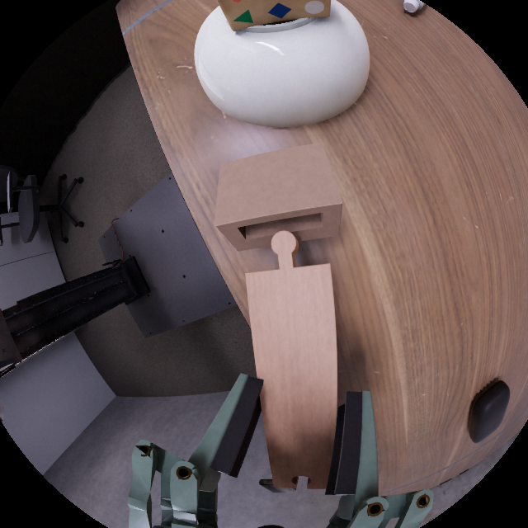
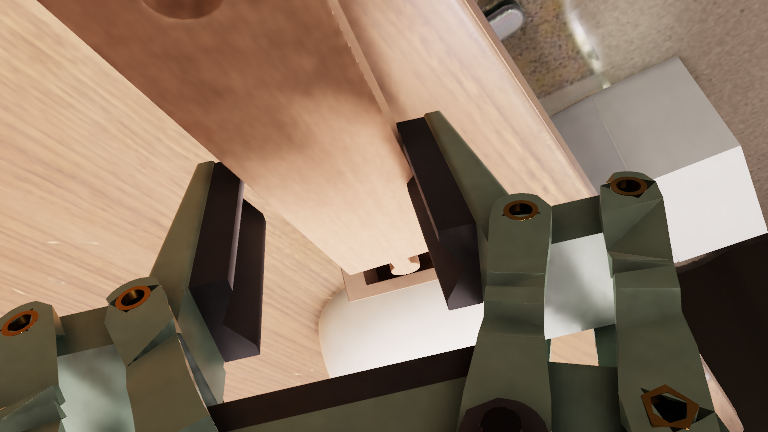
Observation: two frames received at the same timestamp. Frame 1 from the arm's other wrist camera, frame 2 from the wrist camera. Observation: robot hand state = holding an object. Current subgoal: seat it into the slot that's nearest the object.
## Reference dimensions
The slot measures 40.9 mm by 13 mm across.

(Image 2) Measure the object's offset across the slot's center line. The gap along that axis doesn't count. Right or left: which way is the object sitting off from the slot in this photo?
left

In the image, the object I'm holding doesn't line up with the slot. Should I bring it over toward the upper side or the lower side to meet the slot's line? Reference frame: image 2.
upper

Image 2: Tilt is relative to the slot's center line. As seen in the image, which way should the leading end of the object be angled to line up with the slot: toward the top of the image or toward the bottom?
top

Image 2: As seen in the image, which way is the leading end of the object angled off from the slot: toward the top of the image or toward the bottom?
bottom

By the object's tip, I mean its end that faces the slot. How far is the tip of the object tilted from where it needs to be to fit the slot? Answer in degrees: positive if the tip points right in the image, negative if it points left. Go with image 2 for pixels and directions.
+3.1°

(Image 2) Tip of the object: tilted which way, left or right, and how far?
3.1° to the right

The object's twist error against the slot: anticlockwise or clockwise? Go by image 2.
The twist error is anticlockwise.

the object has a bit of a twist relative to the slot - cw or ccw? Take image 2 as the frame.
ccw

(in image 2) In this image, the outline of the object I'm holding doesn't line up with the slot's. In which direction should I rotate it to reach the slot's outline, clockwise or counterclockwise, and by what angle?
Clockwise, 2.3°.
